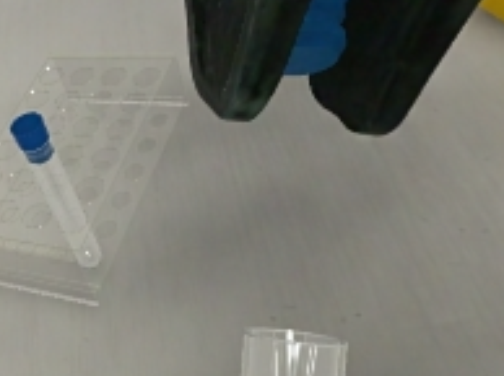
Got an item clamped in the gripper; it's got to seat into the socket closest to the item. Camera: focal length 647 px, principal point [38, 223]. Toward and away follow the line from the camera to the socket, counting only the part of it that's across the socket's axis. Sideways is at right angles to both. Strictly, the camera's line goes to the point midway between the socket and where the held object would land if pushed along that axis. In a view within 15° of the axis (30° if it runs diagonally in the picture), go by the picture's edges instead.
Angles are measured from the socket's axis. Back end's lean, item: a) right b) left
b
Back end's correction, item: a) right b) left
a
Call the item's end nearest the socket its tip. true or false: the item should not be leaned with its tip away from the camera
false
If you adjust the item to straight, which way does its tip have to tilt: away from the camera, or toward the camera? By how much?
Away from the camera, 8 degrees
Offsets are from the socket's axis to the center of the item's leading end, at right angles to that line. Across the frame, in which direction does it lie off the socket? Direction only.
left
